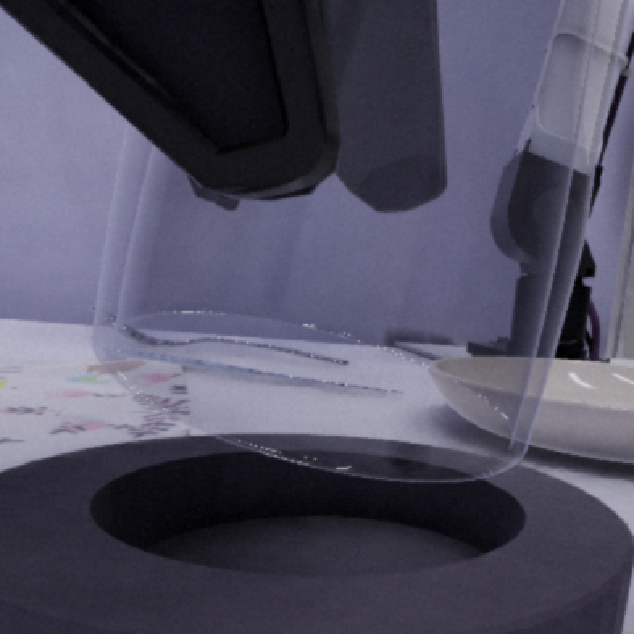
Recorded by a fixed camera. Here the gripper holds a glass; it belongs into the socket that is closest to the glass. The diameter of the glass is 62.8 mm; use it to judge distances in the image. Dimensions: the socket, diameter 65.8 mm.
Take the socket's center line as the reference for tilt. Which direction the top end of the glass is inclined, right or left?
It is inclined to the right.
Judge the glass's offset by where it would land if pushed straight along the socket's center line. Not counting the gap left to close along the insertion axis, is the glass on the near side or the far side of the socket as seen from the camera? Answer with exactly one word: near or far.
near
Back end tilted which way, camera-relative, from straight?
Toward the camera.
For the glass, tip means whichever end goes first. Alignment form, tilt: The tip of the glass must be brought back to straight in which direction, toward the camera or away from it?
The tip must be brought back 11° toward the camera.
